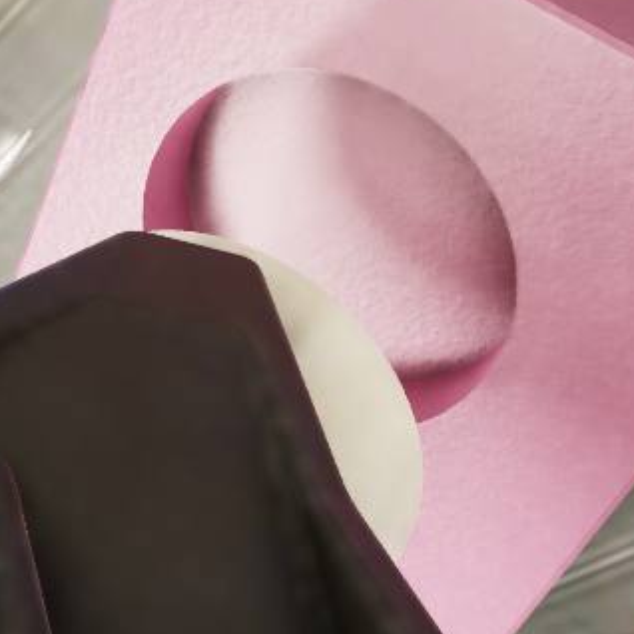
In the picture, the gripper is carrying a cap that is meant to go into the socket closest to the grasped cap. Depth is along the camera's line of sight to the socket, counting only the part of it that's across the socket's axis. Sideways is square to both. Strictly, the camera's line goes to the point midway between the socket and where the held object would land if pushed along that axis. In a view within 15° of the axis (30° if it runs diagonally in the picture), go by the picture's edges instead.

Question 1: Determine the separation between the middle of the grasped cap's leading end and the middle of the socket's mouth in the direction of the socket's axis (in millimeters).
26.8
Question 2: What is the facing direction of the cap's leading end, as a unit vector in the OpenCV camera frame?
[0.46, -0.41, 0.79]
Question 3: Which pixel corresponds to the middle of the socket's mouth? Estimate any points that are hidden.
[317, 258]
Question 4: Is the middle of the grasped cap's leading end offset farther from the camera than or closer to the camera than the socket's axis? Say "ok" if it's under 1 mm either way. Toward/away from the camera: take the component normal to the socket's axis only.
farther
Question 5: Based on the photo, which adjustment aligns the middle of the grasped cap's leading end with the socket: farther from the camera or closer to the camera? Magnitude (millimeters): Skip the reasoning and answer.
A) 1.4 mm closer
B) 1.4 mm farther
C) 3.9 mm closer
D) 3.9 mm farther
C
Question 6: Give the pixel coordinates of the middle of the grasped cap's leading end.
[213, 426]
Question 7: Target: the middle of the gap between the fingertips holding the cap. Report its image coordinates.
[90, 419]
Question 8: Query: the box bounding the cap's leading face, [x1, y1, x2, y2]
[29, 228, 424, 606]
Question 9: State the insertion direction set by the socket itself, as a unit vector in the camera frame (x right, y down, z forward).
[0.47, -0.40, 0.79]
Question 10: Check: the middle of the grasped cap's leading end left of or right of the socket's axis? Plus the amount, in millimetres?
3.2 mm right
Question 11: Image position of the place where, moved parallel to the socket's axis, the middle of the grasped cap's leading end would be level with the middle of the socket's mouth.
[319, 300]
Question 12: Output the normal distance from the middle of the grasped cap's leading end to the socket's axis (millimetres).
5.0
